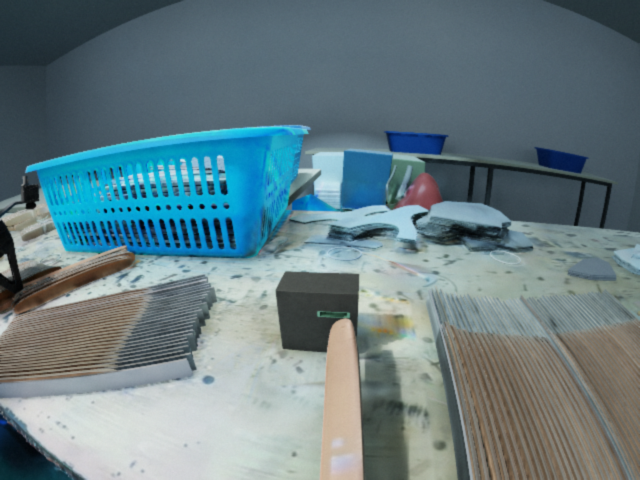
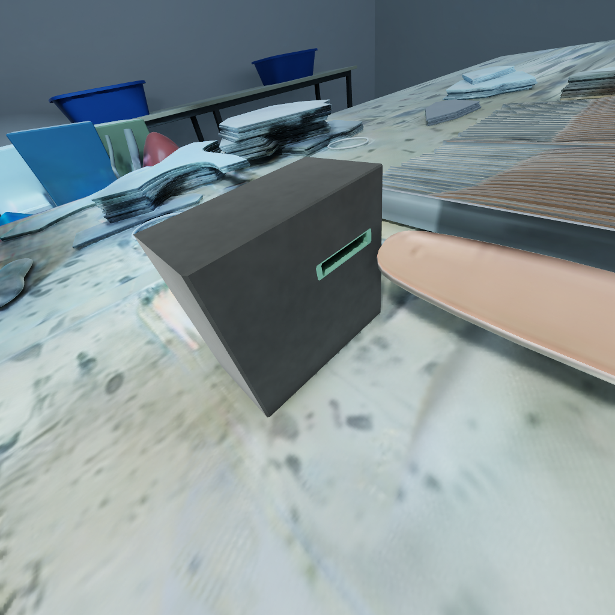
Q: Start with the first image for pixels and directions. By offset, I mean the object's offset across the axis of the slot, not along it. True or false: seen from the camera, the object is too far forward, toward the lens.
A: True
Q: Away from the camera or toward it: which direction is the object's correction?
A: Away from the camera.
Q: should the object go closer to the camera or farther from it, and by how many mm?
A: farther from the camera, 1.3 mm
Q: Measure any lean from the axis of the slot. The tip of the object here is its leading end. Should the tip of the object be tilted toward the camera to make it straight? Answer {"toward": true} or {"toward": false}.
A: {"toward": false}
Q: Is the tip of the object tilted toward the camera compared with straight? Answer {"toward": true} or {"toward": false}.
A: {"toward": true}
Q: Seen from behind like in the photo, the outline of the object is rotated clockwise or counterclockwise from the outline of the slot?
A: counterclockwise
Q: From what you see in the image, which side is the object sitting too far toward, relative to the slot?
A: The right
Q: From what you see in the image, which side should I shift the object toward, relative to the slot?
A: The left
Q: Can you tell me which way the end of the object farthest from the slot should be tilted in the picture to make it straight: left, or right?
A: Left
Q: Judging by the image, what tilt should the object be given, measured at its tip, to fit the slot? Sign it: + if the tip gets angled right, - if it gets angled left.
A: 5°
